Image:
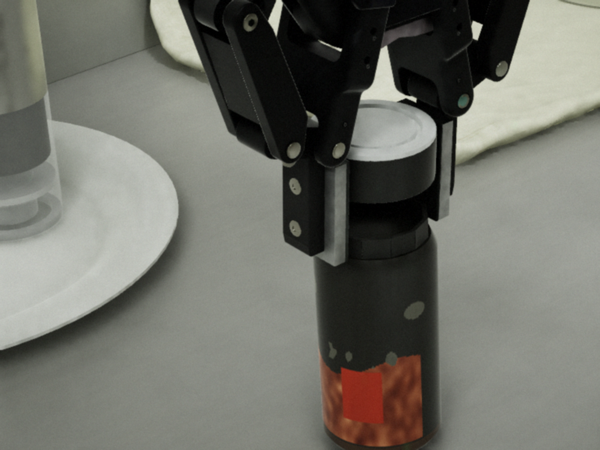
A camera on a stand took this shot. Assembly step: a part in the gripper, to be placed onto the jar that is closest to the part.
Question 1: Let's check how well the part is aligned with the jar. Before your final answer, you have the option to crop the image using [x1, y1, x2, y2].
[270, 90, 460, 280]
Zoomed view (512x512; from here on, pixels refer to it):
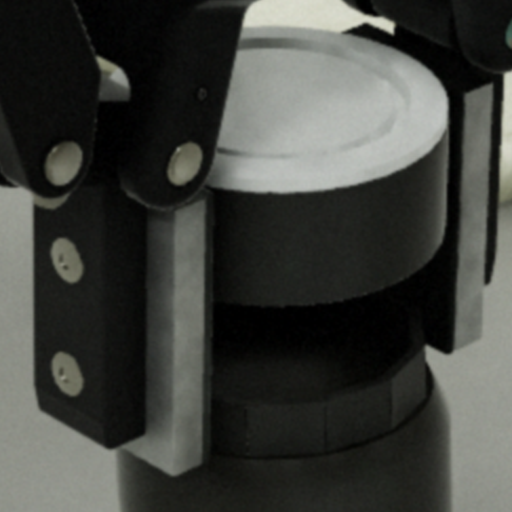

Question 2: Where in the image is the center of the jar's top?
(278, 336)

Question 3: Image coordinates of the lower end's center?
(272, 224)

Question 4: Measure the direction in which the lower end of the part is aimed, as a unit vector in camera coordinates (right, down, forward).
[0.01, 0.87, 0.49]

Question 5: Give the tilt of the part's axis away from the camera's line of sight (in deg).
62

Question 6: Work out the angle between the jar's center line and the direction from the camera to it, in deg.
63

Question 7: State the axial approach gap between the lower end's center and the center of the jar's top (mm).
12.8

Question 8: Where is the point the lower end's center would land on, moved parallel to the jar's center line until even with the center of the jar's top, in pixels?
(276, 319)

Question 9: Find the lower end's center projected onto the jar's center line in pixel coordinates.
(274, 240)

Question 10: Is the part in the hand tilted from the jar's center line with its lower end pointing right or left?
left

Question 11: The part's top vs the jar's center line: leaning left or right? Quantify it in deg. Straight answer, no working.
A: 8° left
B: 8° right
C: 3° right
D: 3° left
C

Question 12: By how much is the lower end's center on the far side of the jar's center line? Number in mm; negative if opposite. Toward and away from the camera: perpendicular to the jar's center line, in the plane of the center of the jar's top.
4.5

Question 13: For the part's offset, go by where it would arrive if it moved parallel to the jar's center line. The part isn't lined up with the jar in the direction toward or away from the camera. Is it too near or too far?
Too far

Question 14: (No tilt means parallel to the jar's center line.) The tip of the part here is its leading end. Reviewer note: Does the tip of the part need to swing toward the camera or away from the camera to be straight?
The tip needs to swing 2° toward the camera.

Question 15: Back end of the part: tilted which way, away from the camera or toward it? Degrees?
Toward the camera, 2°
